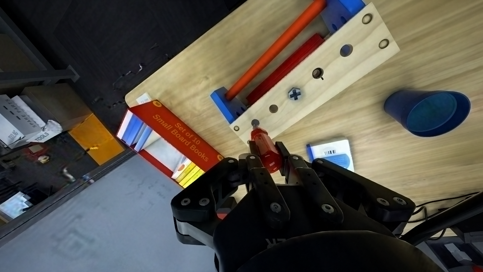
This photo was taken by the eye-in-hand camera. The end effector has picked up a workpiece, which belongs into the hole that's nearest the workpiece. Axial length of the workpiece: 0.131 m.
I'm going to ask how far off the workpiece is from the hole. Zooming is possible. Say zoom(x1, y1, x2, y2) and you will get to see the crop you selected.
zoom(210, 80, 310, 180)
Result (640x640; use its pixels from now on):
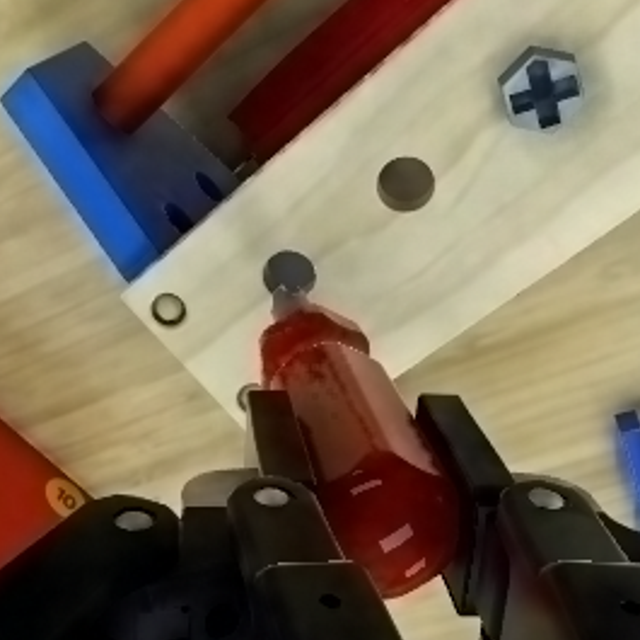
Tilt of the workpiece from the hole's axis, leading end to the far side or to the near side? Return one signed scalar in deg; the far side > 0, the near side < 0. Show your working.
Leading end at [283, 291]
50 mm back along its center line: [309, 353]
If it were straight, that would be at [253, 373]
The difference has a component of 34.7 px to the near side
At about 3.9 px/mm, that's 34.7 / 3.9 = 8.9 mm
Its tail end leans asin(8.9 / 50) = 10° that way, so its leading end points to the far side
Answer: 10
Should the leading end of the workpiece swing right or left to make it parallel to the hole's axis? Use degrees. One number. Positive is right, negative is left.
12
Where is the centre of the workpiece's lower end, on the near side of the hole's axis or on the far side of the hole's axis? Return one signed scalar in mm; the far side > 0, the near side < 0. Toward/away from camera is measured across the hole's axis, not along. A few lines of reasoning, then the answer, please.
Leading end at [283, 291], hole at [289, 276]
Gap along the axis ≈ 5.7 mm
Pushed straight in, it lands at [286, 284]
Its miss has a component of 8.4 px to the far side
Scale that way ≈ 3.32 px/mm
Offset = 8.4 / 3.32 = 2.5 mm
Answer: 2.5
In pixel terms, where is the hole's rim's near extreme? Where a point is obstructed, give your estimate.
[297, 252]
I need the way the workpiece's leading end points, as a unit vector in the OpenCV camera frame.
[-0.03, -0.34, 0.94]
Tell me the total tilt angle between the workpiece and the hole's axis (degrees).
16 degrees
